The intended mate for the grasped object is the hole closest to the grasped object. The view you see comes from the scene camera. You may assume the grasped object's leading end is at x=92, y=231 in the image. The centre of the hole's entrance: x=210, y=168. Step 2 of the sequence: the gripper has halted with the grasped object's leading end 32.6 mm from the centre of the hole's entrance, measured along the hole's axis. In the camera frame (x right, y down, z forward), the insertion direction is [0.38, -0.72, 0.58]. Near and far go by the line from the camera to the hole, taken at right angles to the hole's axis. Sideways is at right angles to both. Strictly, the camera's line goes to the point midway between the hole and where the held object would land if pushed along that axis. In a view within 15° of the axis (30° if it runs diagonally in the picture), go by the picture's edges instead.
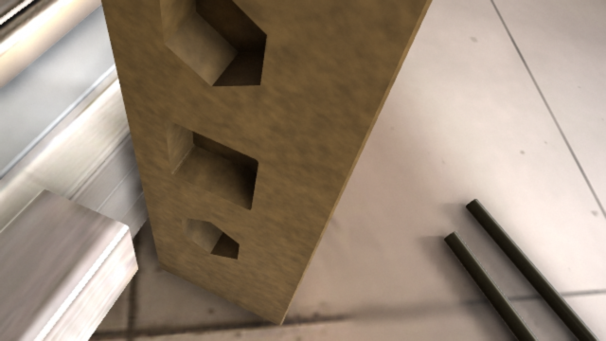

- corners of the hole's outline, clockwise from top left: x=164, y=118, x=258, y=160, x=250, y=211, x=170, y=174
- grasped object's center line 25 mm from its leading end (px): x=19, y=319
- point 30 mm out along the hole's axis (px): x=153, y=251
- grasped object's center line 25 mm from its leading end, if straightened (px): x=20, y=321
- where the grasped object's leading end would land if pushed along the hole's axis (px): x=164, y=142
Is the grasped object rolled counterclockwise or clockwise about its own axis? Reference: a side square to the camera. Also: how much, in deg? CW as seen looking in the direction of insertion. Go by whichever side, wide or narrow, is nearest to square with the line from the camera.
counterclockwise, 27°
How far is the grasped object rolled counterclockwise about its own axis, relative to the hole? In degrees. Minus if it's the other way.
+2
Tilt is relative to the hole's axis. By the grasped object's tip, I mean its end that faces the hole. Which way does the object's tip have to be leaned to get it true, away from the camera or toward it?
Toward
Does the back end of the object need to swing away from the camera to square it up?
Yes
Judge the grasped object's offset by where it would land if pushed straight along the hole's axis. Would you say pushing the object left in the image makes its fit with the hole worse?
Yes
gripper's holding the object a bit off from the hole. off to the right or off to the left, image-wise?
to the left
